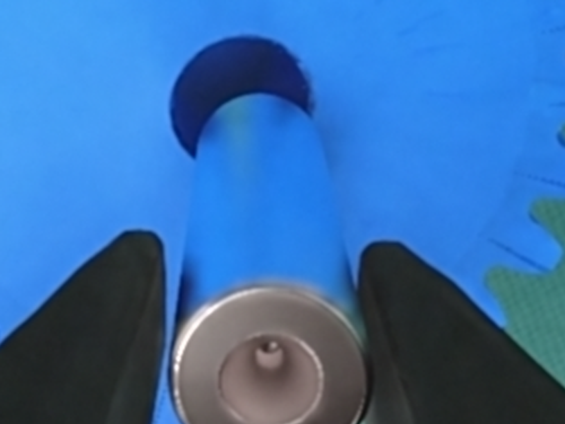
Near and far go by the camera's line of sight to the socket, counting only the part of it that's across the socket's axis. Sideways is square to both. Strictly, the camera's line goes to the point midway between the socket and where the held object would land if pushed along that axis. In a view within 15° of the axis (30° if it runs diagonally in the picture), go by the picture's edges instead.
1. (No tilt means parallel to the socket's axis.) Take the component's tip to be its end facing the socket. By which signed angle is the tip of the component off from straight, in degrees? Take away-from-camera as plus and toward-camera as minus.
+12°

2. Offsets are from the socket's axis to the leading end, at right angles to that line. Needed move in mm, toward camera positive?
3 mm

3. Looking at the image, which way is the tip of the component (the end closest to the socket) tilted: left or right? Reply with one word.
right

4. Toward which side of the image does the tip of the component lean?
Right
